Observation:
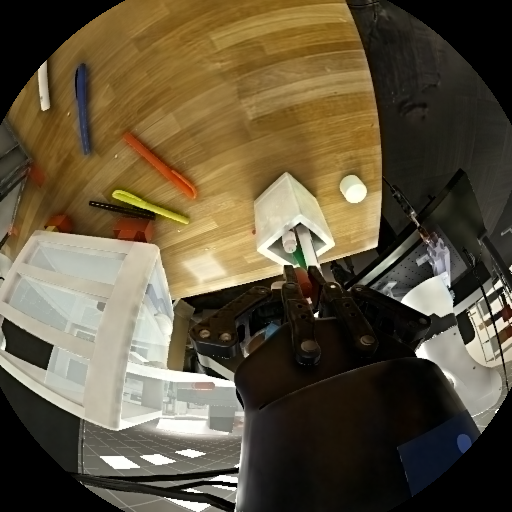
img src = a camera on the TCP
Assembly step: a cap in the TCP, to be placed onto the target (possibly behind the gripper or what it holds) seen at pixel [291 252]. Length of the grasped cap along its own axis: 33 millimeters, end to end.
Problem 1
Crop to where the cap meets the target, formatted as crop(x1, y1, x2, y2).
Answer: crop(240, 220, 340, 320)
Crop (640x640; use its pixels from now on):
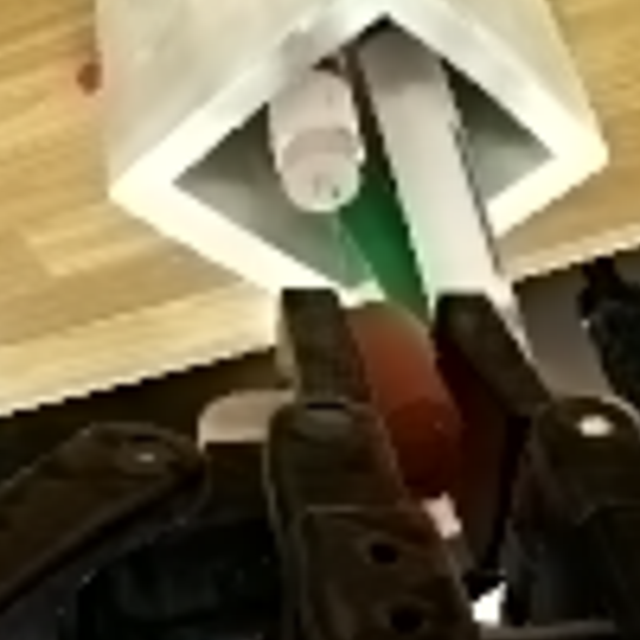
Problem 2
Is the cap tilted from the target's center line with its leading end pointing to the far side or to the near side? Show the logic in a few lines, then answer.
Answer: If it were straight, the cap would be seen about 56° from end-on
It's seen about 24° from end-on
Its rear end leans 56 - 24 = 32° to the near side, so its leading end points to the far side
Answer: far side
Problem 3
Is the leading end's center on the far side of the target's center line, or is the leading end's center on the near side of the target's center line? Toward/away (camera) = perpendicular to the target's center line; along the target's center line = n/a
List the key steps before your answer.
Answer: Leading end at (372, 352), target at (326, 205)
Gap along the axis ≈ 26.7 mm
Pushed straight on, it lands at (345, 212)
Its miss has a component of 10.0 px to the far side
Scale that way ≈ 4.16 px/mm
Offset = 10.0 / 4.16 = 2.4 mm
Answer: far side
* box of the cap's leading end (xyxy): [318, 300, 426, 402]
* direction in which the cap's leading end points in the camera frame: [0.04, -0.28, 0.96]
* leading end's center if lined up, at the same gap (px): (353, 346)
